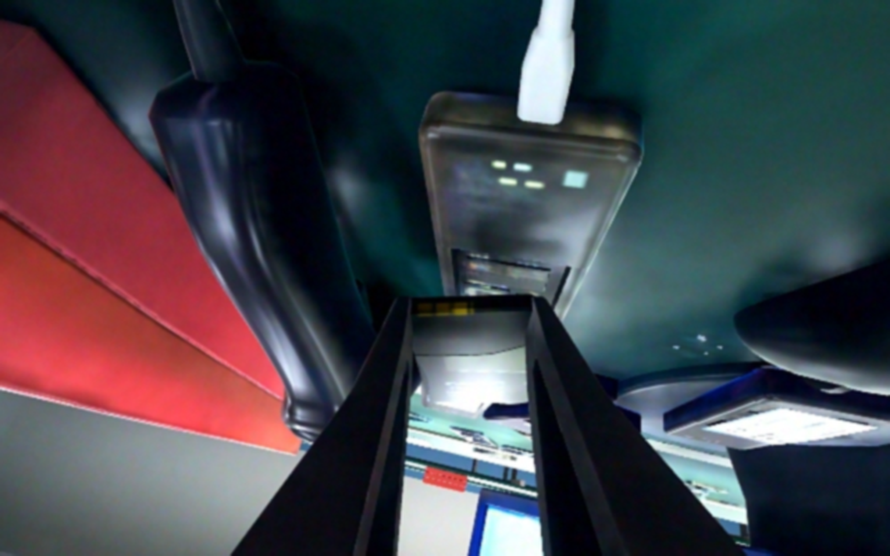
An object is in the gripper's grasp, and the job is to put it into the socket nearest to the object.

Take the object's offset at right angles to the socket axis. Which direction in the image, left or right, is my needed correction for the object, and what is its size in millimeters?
Right, 7.8 mm
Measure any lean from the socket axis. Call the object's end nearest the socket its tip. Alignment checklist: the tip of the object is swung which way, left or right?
left
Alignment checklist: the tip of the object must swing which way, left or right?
right
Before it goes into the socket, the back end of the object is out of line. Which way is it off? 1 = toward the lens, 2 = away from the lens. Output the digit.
1
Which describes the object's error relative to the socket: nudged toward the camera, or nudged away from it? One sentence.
It's nudged toward the camera.
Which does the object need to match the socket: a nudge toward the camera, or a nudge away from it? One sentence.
It needs a nudge away from the camera.
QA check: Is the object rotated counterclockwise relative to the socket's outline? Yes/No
Yes
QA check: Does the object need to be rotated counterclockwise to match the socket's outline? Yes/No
No
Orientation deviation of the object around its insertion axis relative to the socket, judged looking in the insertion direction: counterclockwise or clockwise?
counterclockwise
